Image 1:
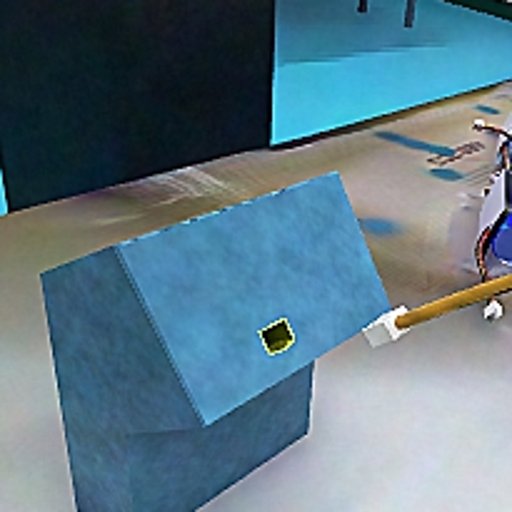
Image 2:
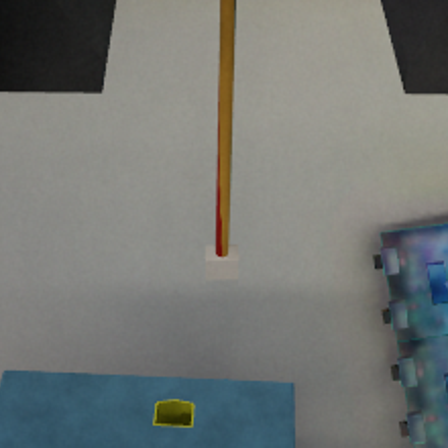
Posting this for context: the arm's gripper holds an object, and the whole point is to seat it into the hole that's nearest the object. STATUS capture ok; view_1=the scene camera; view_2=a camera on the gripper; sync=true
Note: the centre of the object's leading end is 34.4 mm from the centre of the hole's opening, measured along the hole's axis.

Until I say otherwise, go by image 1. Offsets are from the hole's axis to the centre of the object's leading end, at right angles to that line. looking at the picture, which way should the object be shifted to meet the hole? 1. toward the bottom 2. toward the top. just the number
2
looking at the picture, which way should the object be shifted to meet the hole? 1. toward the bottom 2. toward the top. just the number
2
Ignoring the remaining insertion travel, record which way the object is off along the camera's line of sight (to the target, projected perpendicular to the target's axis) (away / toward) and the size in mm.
Toward, 8 mm
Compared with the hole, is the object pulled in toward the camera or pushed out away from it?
Pulled in
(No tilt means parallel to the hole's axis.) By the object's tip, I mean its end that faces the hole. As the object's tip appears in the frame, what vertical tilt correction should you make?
Tip tilted up
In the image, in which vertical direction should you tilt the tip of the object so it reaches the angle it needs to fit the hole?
Up
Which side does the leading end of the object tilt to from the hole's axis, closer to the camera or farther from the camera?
farther
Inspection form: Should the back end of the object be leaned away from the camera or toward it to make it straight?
The back end should be leaned 4° away from the camera.
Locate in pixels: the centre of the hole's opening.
[278, 337]
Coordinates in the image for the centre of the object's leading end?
[378, 332]
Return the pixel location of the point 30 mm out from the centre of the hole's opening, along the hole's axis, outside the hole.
[389, 316]
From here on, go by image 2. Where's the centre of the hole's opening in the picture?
[174, 412]
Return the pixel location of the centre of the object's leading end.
[221, 271]
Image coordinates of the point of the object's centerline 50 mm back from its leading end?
[227, 71]
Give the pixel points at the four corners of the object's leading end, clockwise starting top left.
[204, 262], [237, 261], [238, 280], [205, 281]
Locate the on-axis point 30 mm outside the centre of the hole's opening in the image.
[173, 289]
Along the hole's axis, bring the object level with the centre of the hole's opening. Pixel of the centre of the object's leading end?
[219, 414]
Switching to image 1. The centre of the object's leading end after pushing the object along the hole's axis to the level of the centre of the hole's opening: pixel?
[246, 355]
